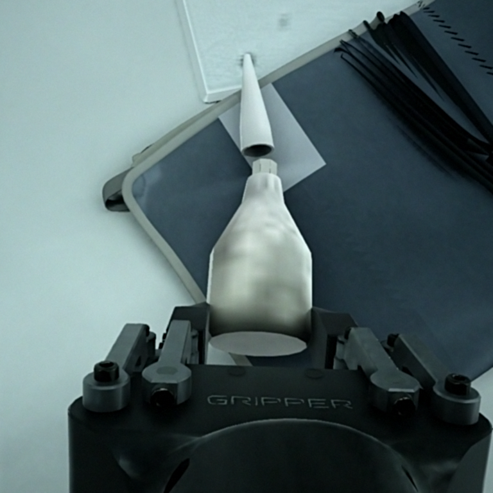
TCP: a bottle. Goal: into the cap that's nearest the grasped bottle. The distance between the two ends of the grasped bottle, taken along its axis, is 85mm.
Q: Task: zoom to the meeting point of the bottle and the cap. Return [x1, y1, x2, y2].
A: [210, 120, 340, 250]
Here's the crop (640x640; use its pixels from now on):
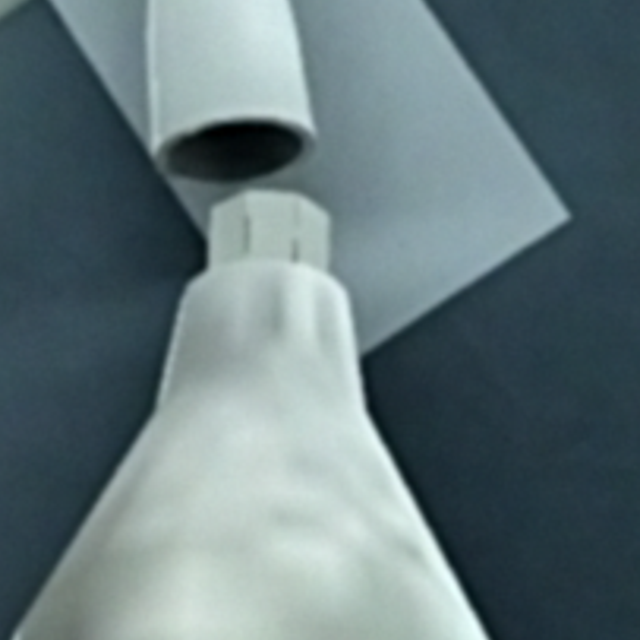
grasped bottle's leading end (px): (268,224)
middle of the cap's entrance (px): (234,152)
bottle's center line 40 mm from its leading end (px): (254,607)
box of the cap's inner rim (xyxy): [165, 121, 303, 182]
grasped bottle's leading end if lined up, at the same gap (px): (242,224)
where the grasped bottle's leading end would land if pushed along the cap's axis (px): (260,152)
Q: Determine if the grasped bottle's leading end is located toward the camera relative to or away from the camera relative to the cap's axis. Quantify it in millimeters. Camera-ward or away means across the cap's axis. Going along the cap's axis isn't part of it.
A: away, 1 mm
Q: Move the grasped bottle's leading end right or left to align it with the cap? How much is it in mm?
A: left, 2 mm
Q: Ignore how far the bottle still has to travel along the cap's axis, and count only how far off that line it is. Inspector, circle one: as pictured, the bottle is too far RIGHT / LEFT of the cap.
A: Right
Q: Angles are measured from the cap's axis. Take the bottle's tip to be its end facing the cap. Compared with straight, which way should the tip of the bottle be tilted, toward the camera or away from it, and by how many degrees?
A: Toward the camera, 11°
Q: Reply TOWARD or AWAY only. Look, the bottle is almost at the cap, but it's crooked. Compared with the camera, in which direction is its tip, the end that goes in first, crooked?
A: AWAY
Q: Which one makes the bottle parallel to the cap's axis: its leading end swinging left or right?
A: left
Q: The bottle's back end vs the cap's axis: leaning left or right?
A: left
